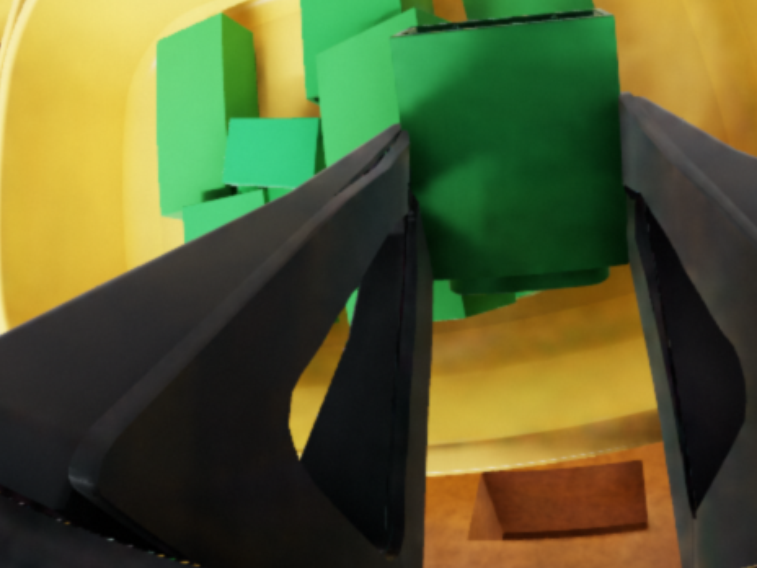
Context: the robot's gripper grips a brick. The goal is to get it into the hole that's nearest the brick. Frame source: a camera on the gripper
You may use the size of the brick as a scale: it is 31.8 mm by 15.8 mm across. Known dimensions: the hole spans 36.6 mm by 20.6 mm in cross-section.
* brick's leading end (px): x=529, y=276
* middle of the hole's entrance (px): x=558, y=501
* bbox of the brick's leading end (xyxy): [449, 256, 609, 296]
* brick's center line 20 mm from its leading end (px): x=517, y=166
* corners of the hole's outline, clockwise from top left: x=480, y=472, x=642, y=459, x=648, y=529, x=466, y=540
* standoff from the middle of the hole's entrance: 57 mm
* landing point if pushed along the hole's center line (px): x=576, y=488

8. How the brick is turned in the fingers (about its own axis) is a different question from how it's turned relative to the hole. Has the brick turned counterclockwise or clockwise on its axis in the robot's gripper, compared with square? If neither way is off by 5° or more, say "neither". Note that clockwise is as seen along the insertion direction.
neither

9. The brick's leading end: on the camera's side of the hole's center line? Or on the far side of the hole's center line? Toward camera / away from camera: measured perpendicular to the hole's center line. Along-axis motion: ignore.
far side

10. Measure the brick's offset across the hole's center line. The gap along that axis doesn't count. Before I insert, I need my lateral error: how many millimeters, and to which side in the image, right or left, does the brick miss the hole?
4 mm, right

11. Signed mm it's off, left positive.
-4 mm

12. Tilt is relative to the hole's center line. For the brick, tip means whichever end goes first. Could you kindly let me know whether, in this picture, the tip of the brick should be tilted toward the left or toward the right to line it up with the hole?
The tip should be tilted toward the right.

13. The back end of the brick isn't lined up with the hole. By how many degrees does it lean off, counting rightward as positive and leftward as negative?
+5°

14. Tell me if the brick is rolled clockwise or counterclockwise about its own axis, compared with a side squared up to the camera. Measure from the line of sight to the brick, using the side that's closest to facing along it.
clockwise

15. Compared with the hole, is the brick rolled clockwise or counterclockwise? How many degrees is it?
5° counterclockwise
